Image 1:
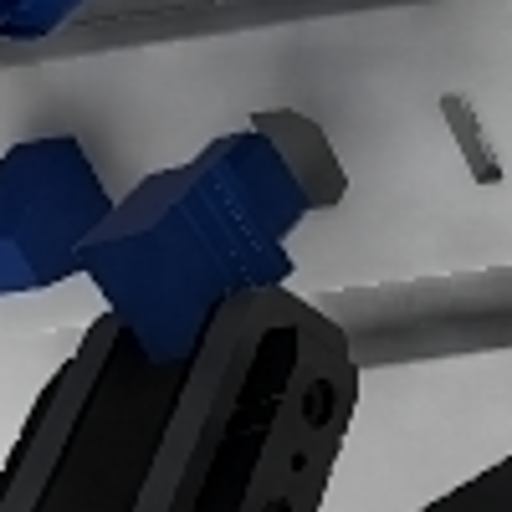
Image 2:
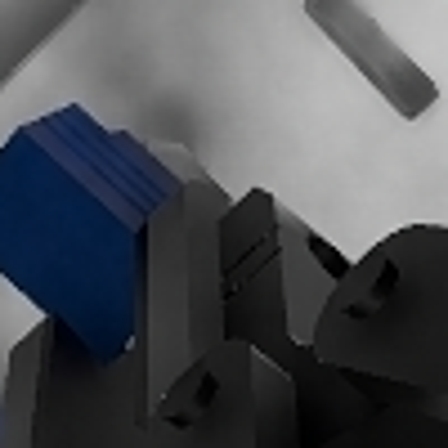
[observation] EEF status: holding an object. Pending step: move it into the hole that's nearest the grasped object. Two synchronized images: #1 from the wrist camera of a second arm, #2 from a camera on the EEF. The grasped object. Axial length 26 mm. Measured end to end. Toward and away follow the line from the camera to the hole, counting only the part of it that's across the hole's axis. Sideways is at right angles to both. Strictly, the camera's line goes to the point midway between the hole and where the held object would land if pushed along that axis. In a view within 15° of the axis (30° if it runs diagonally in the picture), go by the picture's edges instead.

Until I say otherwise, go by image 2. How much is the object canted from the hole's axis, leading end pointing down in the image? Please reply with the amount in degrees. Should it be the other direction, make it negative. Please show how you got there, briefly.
Leading end at [145, 197]
20 mm back along its center line: [82, 236]
If it were straight, that would be at [82, 238]
The difference has a component of 2.4 px up in the image
At about 10.11 px/mm, that's 2.4 / 10.11 = 0.2 mm
Its back end leans asin(0.2 / 20) = 1° that way, so its leading end points down in the image
Answer: +1
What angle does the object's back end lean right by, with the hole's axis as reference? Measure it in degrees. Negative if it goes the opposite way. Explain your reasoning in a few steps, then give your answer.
Leading end at [145, 197]
20 mm back along its center line: [82, 236]
If it were straight, that would be at [82, 238]
The difference has a component of 0.0 px left
At about 9.83 px/mm, that's 0.0 / 9.83 = 0.0 mm
Its back end leans asin(0.0 / 20) = 0° that way
Answer: 0
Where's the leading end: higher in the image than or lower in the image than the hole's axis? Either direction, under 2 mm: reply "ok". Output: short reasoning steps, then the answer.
Leading end at [145, 197], hole at [184, 213]
Gap along the axis ≈ 8.3 mm
Pushed straight in, it lands at [168, 182]
Its miss has a component of 29.1 px up in the image
Scale that way ≈ 9.06 px/mm
Offset = 29.1 / 9.06 = 3.2 mm
Answer: higher
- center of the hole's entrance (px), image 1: [302, 159]
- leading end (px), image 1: [265, 175]
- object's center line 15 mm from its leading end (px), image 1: [200, 244]
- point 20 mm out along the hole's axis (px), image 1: [219, 249]
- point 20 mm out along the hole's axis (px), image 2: [126, 253]
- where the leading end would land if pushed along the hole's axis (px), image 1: [299, 139]
